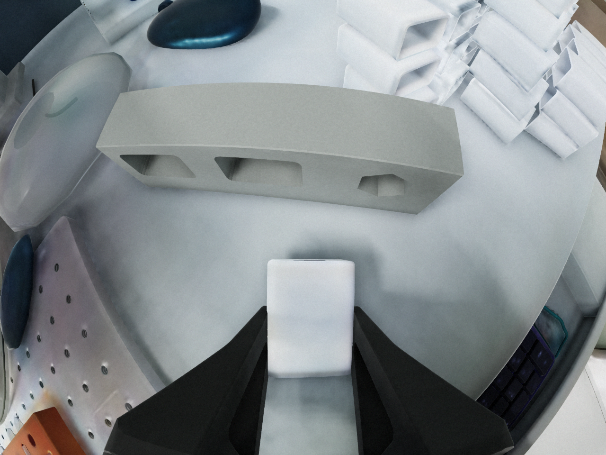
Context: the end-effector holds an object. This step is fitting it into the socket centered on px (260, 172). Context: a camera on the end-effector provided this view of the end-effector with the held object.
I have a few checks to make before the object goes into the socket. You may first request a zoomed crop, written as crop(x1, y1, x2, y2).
crop(140, 100, 460, 420)
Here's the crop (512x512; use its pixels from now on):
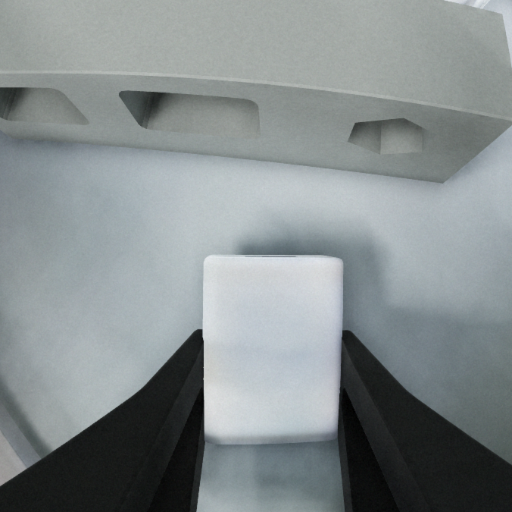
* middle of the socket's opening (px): (192, 115)
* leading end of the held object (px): (271, 256)
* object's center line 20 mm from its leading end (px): (270, 334)
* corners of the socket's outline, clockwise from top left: (114, 89), (257, 99), (261, 140), (141, 129)
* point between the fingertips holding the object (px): (272, 348)
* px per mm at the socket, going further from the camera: 1.6
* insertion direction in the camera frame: [0.13, -0.96, 0.24]
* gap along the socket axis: 3.2 cm
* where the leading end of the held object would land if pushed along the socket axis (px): (285, 138)

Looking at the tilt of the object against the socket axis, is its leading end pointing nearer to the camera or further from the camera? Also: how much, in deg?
9 deg nearer

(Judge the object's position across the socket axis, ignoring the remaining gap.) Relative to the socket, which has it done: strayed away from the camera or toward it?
away

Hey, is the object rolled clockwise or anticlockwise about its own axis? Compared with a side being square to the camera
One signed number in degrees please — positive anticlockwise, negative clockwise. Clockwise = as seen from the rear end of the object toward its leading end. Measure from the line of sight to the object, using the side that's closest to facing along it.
-6

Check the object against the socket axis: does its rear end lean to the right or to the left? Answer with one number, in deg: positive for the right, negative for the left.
8

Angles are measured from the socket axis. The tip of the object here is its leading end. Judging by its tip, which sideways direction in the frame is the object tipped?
Left

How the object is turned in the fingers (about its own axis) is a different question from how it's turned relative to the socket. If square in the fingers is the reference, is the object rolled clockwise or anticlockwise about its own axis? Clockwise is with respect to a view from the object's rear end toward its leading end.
clockwise

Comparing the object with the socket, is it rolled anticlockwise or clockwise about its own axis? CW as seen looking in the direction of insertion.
clockwise

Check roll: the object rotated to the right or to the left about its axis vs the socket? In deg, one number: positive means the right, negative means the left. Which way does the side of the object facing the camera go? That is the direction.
7
